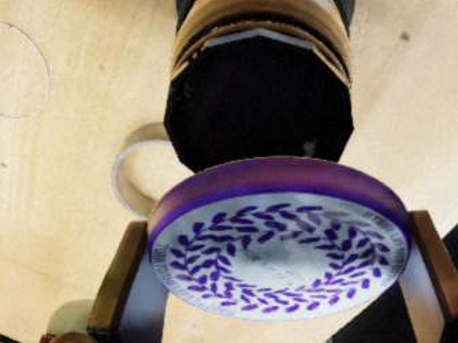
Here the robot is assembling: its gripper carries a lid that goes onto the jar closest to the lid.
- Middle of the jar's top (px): (258, 126)
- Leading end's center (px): (279, 245)
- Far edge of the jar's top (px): (257, 197)
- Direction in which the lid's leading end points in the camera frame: [-0.04, -0.68, 0.73]
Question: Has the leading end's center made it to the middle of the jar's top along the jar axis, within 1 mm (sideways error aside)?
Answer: No
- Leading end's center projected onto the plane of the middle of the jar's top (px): (278, 152)
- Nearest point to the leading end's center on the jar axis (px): (252, 218)
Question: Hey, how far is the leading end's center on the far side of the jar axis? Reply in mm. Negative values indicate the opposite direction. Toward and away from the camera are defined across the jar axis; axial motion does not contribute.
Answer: 9.8
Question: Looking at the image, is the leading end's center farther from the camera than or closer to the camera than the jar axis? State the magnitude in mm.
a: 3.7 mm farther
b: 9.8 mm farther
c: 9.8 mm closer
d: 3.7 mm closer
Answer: b
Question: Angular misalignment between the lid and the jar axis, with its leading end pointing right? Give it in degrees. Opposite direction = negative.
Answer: -1.2
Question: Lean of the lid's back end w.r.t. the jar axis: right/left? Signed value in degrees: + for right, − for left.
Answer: 1.2
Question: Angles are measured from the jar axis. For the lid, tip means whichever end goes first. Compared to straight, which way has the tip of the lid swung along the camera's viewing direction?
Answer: Toward the camera
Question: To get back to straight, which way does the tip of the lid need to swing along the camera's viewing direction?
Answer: Away from the camera
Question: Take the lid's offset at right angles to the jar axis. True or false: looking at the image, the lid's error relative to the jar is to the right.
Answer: True
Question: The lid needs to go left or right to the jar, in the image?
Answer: Left
